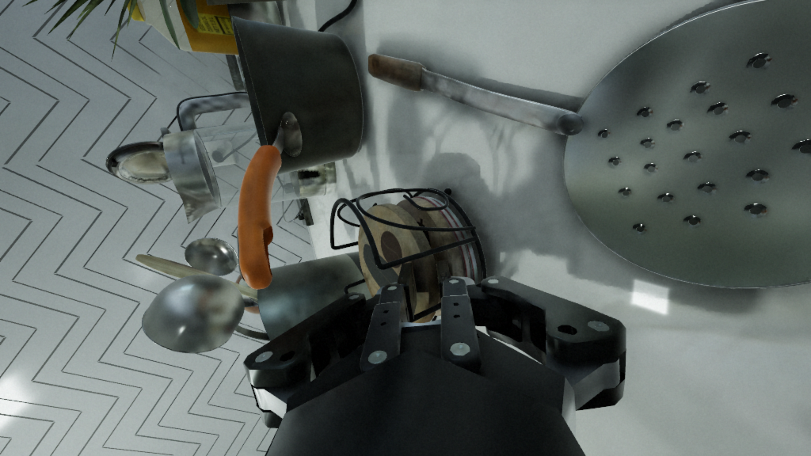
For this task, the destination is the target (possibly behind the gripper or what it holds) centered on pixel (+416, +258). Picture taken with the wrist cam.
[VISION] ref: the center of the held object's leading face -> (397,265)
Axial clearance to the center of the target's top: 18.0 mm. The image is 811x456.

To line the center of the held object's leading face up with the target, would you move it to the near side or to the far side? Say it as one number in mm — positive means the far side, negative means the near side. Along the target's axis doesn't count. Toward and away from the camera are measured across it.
-0.2
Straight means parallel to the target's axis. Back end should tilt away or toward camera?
away
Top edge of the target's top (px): (397,202)
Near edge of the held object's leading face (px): (434,253)
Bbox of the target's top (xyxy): [389, 199, 453, 316]
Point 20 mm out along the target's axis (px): (394,265)
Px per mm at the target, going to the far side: 0.5
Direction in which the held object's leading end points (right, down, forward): [0.81, -0.20, 0.56]
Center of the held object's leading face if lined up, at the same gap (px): (397,264)
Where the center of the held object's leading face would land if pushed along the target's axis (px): (416,258)
